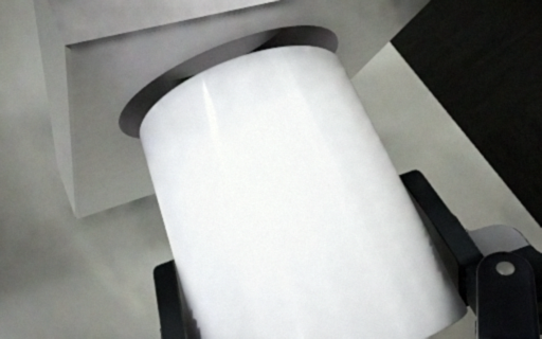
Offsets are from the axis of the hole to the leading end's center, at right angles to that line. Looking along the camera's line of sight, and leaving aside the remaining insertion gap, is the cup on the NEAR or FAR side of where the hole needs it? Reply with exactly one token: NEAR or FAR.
FAR
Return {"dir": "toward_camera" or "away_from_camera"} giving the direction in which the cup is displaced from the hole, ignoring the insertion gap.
{"dir": "away_from_camera"}
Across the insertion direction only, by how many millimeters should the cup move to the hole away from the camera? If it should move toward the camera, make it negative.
-2.7 mm
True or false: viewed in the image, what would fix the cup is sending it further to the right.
False
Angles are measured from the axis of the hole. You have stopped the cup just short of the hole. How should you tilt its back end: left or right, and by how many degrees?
Right, 1.5°
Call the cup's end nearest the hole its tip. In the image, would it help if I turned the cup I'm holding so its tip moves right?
No
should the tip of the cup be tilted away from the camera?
no
